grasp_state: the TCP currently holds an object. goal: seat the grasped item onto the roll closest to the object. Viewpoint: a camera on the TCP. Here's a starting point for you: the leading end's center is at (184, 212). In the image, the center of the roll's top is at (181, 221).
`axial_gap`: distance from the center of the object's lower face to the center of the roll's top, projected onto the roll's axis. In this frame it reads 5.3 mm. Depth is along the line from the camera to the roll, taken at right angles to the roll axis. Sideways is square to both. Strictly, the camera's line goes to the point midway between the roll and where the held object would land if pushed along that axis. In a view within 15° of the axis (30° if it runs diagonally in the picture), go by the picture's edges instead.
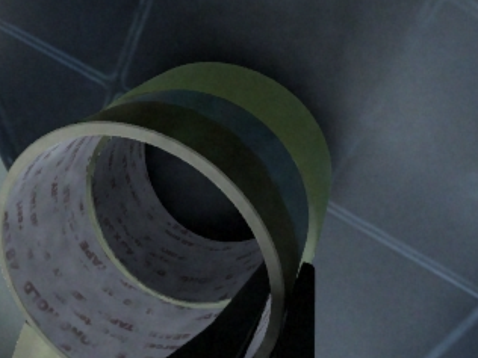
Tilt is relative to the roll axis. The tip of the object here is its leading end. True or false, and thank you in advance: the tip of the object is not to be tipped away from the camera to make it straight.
True
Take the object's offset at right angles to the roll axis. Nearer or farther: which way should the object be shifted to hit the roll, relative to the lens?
Farther
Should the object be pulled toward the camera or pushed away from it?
pushed
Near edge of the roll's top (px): (257, 120)
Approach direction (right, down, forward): [0.37, -0.37, 0.85]
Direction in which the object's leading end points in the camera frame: [0.35, -0.27, 0.90]
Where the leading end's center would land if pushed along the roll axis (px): (190, 205)
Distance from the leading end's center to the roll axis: 0.0081 m
